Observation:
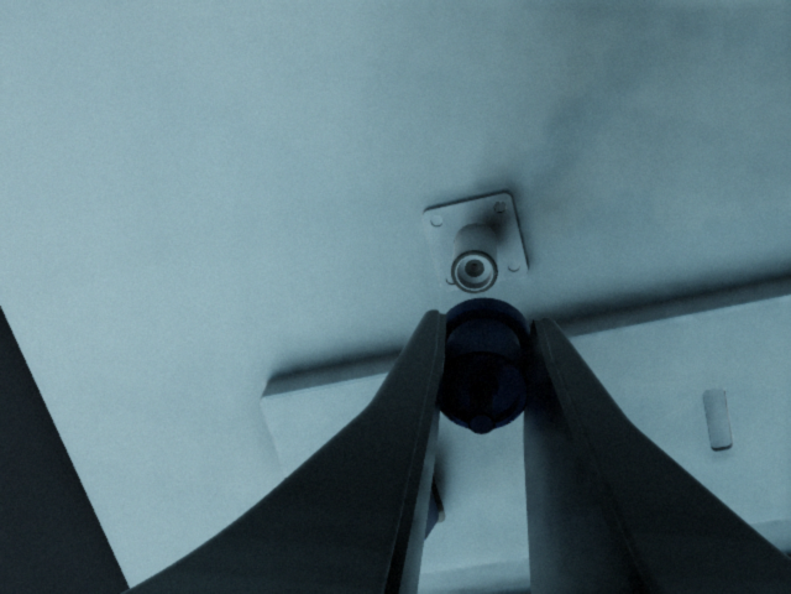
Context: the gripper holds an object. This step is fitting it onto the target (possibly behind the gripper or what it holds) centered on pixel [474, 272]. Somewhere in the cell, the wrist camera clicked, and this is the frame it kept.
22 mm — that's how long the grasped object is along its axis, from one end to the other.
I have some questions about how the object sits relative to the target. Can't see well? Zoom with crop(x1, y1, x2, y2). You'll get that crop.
crop(350, 220, 600, 470)
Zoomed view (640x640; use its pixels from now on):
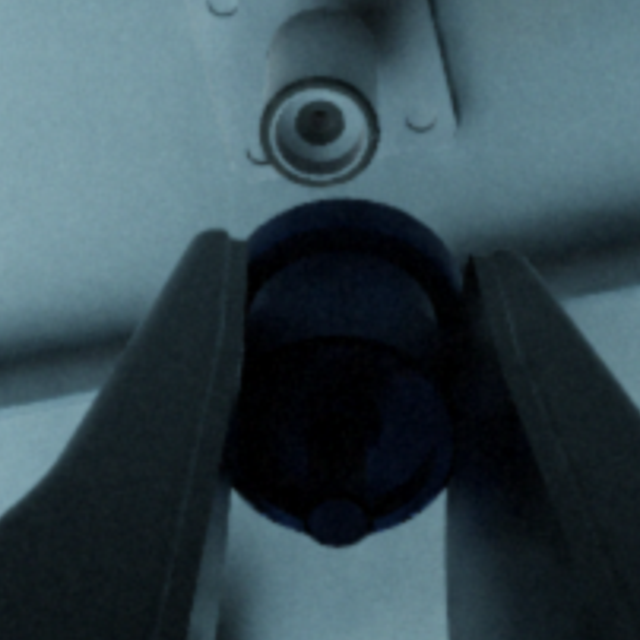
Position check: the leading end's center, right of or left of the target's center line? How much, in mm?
2 mm right
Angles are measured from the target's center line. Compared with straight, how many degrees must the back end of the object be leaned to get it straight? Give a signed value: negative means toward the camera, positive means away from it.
-6°
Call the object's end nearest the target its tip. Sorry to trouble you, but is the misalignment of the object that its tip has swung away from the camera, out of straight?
No
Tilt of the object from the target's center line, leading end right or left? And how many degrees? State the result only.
0°
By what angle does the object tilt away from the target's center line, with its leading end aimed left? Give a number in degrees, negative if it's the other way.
0
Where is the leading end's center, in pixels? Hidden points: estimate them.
(342, 298)
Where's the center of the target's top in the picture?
(319, 134)
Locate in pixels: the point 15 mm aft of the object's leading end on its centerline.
(339, 442)
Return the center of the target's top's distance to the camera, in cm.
17.1 cm
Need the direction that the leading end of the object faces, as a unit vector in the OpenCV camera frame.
[0.09, -0.49, 0.87]
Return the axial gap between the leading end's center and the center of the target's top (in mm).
26
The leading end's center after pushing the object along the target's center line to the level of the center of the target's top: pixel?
(345, 134)
